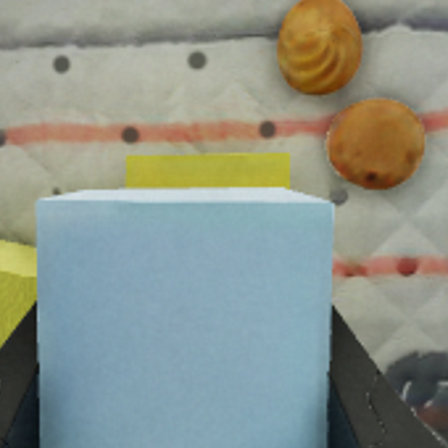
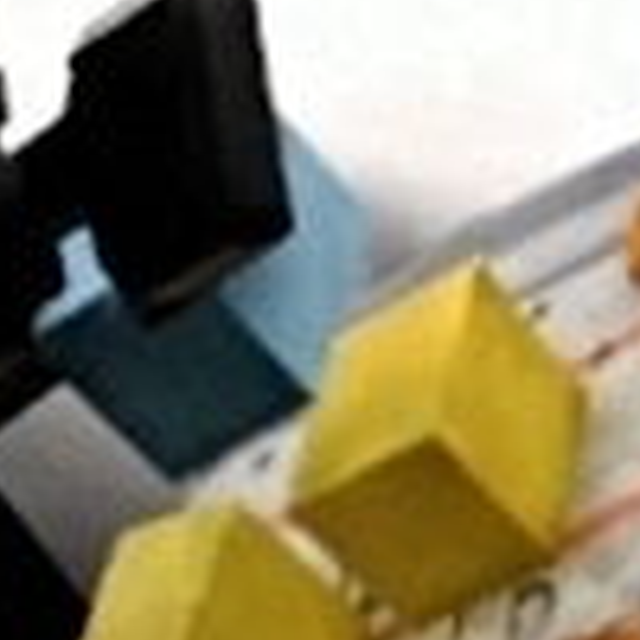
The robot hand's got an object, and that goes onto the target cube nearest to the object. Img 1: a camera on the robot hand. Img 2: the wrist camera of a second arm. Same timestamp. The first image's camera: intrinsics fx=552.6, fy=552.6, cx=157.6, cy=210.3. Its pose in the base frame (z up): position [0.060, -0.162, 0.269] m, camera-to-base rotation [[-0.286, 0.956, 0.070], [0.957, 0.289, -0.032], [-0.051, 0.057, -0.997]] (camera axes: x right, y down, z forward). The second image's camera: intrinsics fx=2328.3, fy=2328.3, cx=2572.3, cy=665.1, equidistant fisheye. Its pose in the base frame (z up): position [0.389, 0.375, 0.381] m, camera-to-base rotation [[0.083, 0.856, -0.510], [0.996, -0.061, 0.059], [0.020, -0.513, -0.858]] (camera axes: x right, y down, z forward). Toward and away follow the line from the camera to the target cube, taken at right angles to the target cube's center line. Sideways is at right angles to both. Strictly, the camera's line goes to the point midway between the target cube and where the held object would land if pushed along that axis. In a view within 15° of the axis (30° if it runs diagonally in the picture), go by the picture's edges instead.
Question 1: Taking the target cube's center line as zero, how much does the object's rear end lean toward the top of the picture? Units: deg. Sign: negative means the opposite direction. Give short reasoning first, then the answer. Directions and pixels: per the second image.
Leading end at (270, 350)
20 mm back along its center line: (224, 302)
If it were straight, that would be at (224, 300)
The difference has a component of 1.6 px toward the bottom of the picture
At about 4.01 px/mm, that's 1.6 / 4.01 = 0.4 mm
Its rear end leans asin(0.4 / 20) = 1° that way, so its leading end points toward the top of the picture
Answer: -1
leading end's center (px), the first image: (184, 285)
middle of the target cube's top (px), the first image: (206, 234)
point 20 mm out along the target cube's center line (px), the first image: (208, 240)
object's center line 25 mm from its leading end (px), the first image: (183, 305)
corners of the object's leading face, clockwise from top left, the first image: (85, 188), (284, 188), (281, 381), (88, 378)
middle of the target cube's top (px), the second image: (377, 383)
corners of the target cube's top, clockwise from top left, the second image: (326, 339), (479, 255), (435, 431), (279, 515)
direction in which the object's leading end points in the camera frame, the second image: [-0.03, 0.49, 0.87]
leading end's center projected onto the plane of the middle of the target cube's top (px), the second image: (348, 430)
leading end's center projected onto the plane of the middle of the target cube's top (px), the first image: (184, 268)
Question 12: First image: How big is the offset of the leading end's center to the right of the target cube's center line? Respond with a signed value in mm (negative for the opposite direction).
-8.1
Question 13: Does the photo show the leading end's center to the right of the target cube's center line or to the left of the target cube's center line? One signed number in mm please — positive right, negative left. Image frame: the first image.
-8.1
